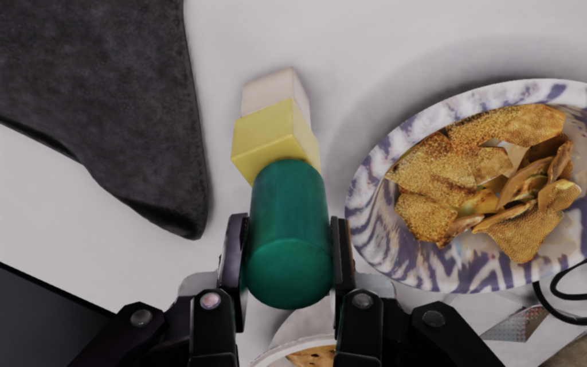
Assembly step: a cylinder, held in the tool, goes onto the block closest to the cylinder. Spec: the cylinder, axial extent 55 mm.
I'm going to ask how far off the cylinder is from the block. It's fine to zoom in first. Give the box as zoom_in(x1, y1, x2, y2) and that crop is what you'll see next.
zoom_in(130, 60, 400, 330)
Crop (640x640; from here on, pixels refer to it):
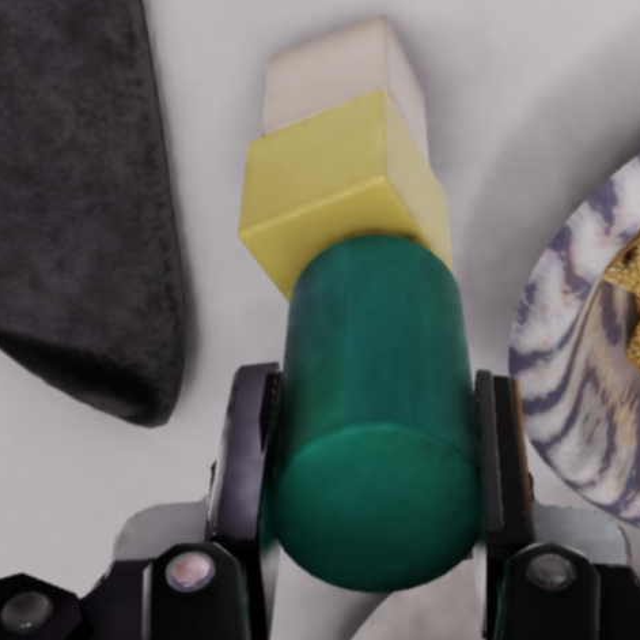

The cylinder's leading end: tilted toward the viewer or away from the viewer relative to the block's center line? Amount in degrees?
14° away

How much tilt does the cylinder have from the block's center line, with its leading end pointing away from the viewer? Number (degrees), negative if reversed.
14

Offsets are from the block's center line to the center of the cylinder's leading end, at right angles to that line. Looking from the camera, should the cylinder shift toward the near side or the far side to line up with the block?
Near side

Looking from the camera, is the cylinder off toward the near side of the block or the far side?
Far side

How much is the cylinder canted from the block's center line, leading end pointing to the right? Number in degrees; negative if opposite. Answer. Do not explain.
0

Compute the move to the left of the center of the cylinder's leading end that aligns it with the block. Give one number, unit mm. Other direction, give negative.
5.3

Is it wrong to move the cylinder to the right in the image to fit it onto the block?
Yes

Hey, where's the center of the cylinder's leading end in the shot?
(375, 309)

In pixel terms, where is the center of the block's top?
(347, 263)

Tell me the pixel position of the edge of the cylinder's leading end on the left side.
(288, 306)

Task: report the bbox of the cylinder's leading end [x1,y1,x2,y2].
[289, 232, 461, 381]

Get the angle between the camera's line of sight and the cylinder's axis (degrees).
30

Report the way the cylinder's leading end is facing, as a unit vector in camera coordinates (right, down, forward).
[0.00, -0.49, 0.87]

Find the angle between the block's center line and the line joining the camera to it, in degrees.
42

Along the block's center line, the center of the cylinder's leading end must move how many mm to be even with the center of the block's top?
7.2 mm

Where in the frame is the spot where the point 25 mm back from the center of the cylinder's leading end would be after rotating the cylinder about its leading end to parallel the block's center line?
(372, 415)

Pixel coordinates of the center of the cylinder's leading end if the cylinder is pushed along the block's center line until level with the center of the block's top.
(376, 282)

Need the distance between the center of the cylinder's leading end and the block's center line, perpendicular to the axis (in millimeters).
6.8
